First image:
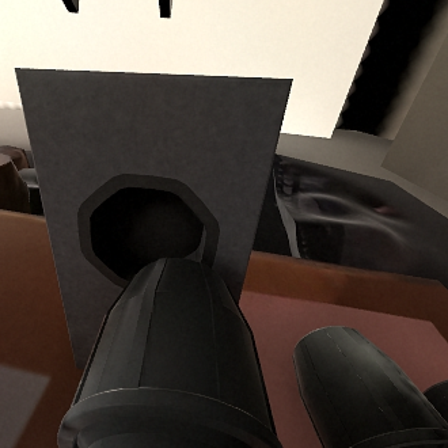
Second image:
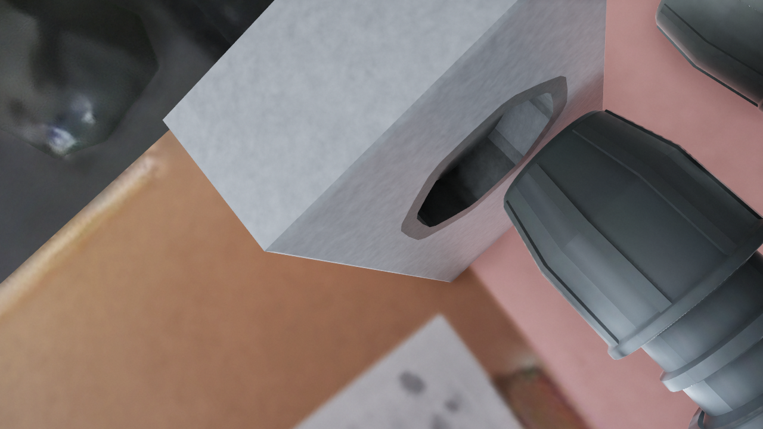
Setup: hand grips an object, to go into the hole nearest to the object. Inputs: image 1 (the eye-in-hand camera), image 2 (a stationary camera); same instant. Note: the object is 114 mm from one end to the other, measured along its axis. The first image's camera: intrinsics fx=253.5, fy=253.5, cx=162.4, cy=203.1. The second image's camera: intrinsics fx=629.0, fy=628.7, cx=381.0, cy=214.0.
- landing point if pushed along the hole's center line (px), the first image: [179, 281]
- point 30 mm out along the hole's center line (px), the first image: [126, 310]
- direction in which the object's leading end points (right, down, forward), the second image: [-0.63, -0.71, 0.31]
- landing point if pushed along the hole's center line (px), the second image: [534, 143]
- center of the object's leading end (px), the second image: [550, 158]

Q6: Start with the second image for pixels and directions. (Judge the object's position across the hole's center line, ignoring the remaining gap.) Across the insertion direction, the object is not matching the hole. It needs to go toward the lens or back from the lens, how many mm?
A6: Toward the lens, 18.4 mm.

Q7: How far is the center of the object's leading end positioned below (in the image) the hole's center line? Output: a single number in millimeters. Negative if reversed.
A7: -11.6

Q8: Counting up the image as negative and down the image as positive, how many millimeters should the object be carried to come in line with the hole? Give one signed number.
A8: +11.6 mm
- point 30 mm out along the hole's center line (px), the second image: [579, 258]
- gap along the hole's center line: 5.6 mm
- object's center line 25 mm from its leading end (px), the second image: [624, 229]
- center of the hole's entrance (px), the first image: [146, 241]
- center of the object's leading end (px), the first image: [178, 292]
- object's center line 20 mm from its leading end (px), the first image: [175, 345]
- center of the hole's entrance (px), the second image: [486, 164]

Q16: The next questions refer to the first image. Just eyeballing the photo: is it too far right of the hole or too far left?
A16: It's too far right.

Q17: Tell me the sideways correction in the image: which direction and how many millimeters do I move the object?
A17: Left, 14.4 mm
